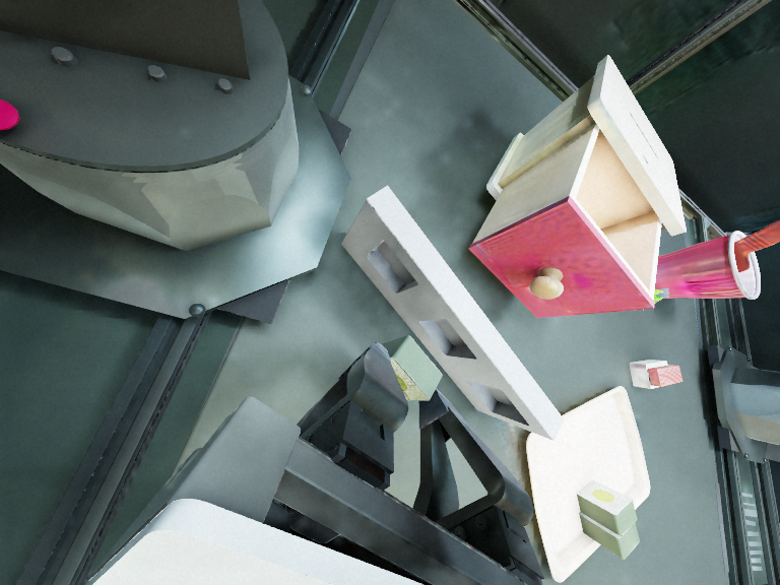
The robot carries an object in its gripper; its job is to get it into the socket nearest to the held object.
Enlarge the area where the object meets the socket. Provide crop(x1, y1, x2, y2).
crop(320, 240, 490, 410)
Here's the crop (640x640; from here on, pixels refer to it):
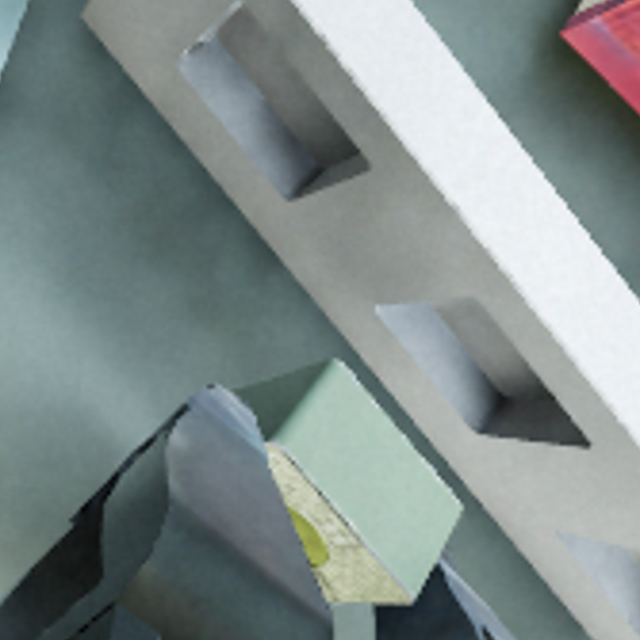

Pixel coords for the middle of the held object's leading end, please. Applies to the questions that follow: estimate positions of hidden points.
(340, 445)

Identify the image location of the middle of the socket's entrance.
(475, 372)

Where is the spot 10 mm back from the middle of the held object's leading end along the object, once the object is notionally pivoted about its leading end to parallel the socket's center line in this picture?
(306, 484)

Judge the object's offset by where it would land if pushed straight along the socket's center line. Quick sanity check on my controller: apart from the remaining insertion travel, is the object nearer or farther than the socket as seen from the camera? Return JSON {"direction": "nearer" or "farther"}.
{"direction": "nearer"}

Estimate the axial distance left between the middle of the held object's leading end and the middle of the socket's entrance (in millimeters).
34.7

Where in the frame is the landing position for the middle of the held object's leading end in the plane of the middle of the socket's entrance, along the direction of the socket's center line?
(446, 325)

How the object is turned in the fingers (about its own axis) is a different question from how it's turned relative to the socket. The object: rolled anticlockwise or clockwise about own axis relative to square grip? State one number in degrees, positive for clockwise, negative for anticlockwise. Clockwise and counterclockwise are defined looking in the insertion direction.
1

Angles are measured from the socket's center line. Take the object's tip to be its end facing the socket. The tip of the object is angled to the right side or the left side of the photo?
It is angled to the left side.

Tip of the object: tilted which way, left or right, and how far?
7° to the left

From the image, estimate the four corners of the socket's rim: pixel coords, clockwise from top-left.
(371, 306), (475, 296), (597, 450), (474, 434)

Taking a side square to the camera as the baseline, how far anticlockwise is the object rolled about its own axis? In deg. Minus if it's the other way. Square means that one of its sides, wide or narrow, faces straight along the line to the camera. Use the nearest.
-26

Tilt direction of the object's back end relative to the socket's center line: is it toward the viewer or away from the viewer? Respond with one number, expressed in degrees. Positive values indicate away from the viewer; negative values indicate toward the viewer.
-14

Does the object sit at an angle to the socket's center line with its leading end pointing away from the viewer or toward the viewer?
away
